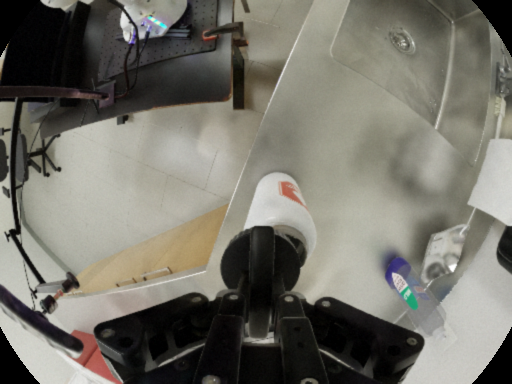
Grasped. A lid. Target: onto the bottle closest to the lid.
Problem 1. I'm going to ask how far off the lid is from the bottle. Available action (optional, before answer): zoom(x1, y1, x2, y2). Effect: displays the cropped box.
zoom(190, 184, 390, 384)
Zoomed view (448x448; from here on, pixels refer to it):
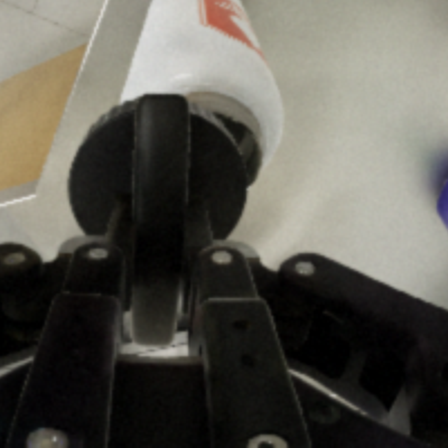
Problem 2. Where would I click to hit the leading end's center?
(157, 174)
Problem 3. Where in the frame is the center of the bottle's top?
(202, 163)
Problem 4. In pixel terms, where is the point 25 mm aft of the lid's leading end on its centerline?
(158, 199)
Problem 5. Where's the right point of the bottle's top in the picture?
(263, 164)
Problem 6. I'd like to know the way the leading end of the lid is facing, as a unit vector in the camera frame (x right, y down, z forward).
[0.01, -0.03, 1.00]
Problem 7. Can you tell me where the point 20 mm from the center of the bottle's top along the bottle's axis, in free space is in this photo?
(203, 190)
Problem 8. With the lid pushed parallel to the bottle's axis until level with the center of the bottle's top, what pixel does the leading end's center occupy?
(160, 147)
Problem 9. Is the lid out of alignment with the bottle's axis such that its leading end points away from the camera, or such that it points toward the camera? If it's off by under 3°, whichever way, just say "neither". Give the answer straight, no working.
Away
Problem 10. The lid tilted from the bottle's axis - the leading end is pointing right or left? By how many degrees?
4° left
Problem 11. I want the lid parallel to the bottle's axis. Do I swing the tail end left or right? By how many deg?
4° left
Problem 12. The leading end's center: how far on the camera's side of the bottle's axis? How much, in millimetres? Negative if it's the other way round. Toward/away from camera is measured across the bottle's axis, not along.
+8.9
